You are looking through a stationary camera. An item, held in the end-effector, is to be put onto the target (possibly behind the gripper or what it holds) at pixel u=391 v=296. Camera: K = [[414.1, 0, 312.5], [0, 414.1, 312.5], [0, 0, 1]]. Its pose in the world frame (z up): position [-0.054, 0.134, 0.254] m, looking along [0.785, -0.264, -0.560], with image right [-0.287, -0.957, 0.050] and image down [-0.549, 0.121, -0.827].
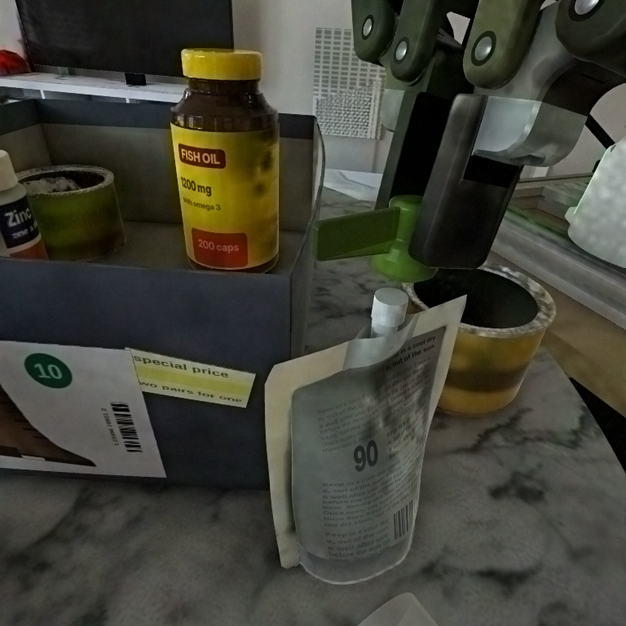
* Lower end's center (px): (402, 273)
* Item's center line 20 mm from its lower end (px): (415, 201)
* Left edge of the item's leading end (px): (372, 268)
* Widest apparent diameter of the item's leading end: 62 px
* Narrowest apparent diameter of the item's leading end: 24 px
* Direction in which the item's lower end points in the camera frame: [-0.05, 0.87, 0.49]
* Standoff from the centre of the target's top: 7.4 mm
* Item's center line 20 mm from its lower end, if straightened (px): (416, 203)
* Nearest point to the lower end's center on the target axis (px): (395, 273)
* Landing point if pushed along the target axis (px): (398, 295)
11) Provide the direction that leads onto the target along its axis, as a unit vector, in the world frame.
[0.00, 0.00, -1.00]
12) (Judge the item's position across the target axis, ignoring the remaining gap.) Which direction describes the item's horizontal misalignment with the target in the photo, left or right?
Right
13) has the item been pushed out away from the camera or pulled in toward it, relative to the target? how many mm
pushed out away from the camera, 1.0 mm
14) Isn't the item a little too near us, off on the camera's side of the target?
No
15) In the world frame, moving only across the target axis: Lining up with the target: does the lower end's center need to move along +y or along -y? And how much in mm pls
+y, 2.1 mm
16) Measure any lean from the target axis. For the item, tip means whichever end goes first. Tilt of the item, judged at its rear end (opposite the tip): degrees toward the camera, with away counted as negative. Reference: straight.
-5°
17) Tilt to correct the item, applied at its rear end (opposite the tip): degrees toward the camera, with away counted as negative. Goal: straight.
5°
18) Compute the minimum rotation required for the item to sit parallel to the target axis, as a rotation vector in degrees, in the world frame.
[-1, -4, 0]
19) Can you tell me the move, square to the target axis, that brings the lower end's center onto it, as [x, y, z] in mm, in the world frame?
[0.2, 2.1, 0.0]
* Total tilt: 5°
